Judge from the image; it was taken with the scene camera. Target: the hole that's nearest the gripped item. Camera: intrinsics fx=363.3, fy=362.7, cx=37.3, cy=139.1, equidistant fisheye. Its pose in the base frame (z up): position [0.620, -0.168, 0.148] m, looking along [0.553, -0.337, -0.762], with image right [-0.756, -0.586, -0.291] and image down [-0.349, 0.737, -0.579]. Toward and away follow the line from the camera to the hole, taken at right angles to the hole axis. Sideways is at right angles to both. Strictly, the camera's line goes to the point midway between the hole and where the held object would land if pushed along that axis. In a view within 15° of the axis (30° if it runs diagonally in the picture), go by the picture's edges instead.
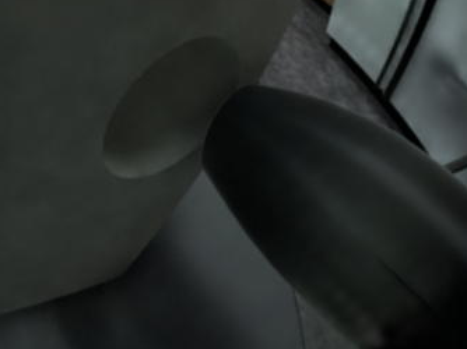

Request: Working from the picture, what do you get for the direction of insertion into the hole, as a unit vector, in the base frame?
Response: [0.88, -0.47, 0.00]
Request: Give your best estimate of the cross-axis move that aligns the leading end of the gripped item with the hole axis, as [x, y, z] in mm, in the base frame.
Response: [6.6, 12.3, 11.2]
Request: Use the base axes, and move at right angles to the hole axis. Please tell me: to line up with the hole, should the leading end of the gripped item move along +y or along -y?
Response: +y
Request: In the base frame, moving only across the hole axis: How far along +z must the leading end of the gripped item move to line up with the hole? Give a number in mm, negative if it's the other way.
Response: 11
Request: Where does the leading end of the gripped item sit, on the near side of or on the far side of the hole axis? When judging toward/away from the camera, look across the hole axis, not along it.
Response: far side
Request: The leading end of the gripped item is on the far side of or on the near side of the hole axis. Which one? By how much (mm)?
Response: far side, 17 mm
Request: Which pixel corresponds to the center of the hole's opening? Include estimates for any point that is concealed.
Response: (178, 114)
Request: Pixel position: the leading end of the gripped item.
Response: (230, 127)
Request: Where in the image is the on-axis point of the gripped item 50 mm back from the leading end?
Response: (393, 251)
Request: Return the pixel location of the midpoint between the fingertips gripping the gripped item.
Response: (444, 314)
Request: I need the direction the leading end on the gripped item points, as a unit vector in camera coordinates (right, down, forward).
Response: [-0.45, -0.50, 0.74]
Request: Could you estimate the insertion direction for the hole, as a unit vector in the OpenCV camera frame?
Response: [-0.39, -0.66, 0.65]
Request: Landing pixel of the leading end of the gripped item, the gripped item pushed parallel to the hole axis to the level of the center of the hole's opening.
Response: (219, 117)
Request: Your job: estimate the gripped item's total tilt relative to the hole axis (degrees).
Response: 11°
